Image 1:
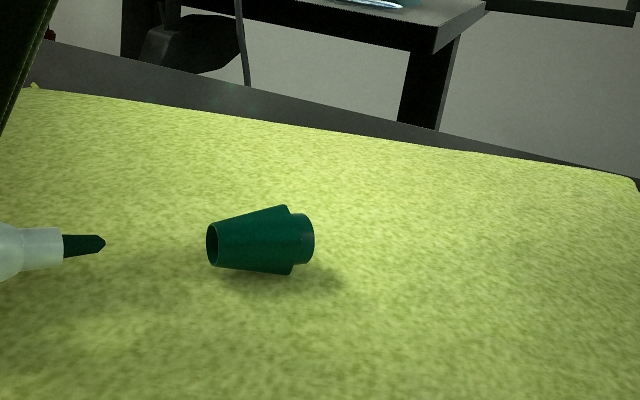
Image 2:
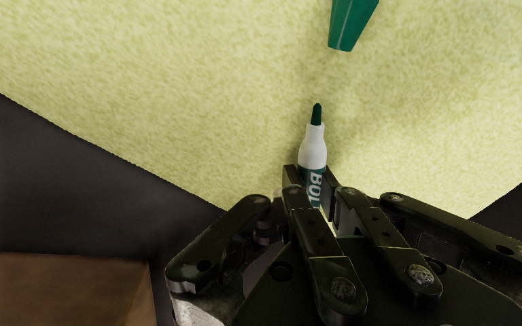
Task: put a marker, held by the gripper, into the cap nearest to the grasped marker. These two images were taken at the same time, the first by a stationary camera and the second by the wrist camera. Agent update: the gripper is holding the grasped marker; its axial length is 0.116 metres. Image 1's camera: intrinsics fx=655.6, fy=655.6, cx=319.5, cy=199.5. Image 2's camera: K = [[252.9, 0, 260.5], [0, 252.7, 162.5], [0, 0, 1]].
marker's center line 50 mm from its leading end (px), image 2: (309, 179)
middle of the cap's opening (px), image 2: (339, 49)
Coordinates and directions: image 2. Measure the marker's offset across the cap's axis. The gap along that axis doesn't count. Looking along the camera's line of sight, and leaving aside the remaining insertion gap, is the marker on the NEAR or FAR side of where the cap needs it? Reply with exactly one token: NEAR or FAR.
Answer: NEAR
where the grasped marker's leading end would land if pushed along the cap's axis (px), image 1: (209, 236)
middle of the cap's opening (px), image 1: (212, 244)
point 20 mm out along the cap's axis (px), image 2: (326, 88)
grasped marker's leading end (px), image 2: (317, 103)
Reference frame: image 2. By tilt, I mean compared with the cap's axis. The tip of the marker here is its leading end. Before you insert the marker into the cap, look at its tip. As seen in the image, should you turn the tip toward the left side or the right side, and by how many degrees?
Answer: The right side, 11 degrees
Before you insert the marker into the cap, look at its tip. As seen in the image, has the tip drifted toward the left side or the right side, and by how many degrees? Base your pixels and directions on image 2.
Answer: The left side, 11 degrees
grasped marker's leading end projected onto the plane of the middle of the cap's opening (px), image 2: (334, 48)
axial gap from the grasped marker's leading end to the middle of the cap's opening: 28.5 mm
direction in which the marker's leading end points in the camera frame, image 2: [0.00, -0.88, -0.47]
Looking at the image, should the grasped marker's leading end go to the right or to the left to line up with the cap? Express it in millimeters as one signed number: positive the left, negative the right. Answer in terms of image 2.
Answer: -2.0
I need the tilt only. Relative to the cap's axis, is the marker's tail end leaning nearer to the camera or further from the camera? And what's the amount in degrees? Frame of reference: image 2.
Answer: nearer, 1°
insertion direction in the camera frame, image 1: [0.89, -0.04, 0.46]
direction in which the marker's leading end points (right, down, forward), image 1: [0.78, -0.04, 0.62]
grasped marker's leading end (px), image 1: (104, 243)
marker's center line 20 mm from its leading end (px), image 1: (23, 249)
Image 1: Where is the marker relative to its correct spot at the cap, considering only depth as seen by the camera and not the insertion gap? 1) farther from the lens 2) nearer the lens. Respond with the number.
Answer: 1
